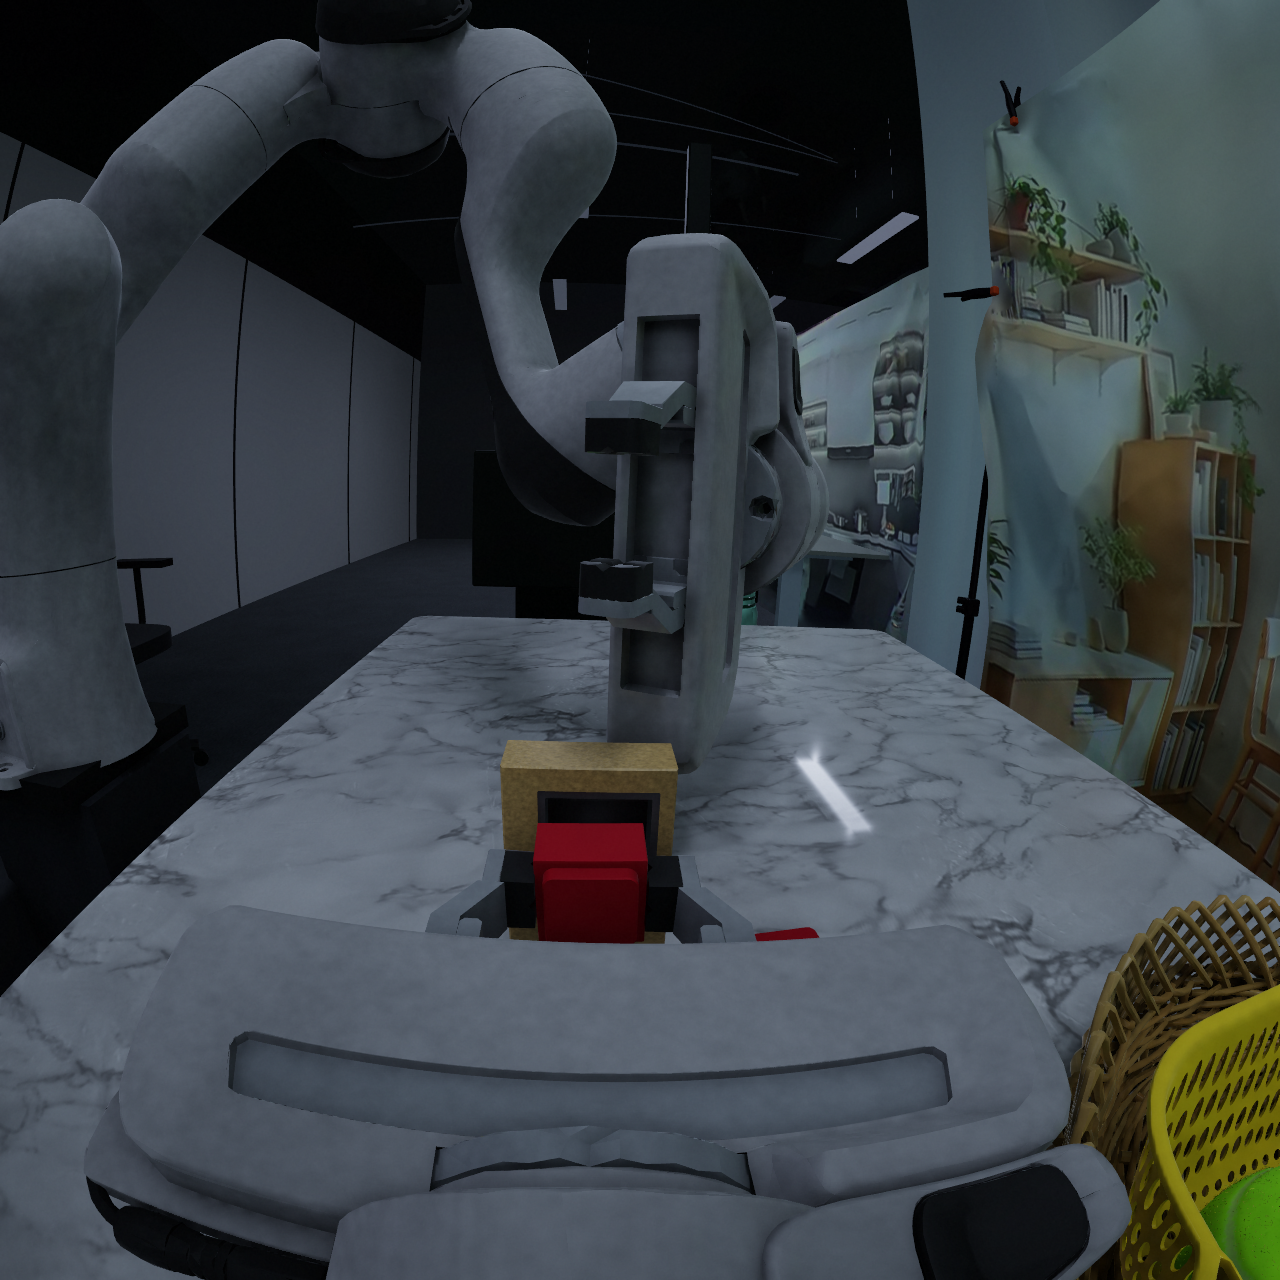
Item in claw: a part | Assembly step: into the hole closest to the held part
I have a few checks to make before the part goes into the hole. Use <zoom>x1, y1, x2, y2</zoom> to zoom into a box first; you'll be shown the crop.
<zoom>500, 790, 700, 990</zoom>
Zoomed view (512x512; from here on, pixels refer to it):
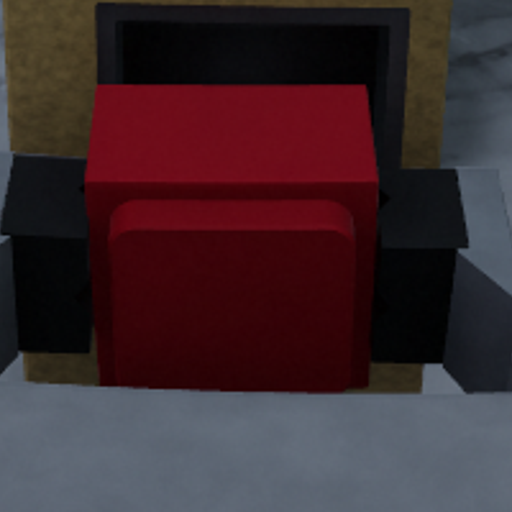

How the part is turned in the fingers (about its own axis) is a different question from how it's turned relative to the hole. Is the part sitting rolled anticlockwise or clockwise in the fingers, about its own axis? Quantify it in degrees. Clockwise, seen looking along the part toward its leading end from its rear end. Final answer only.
2° anticlockwise

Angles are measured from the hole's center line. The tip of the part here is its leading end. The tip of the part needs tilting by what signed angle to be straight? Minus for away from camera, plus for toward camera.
-4°

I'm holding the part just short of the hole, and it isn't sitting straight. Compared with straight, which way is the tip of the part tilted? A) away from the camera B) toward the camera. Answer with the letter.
B

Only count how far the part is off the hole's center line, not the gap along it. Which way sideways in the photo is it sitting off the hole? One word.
left

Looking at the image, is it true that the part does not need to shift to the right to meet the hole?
No

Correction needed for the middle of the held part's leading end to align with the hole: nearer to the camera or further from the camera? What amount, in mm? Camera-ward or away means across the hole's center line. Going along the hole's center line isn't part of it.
0.3 mm further

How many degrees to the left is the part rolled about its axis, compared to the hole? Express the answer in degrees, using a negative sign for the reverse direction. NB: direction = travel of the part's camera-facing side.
+1

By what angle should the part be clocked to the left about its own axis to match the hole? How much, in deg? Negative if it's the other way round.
-1
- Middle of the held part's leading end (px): (232, 190)
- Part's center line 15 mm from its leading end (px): (232, 268)
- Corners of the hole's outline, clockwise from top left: (115, 20), (390, 24), (377, 247), (119, 244)
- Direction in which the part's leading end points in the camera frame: [-0.07, -0.31, 0.95]
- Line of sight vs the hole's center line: 32°

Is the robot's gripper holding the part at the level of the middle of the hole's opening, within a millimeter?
No
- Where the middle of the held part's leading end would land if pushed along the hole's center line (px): (232, 138)
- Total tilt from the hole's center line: 4°
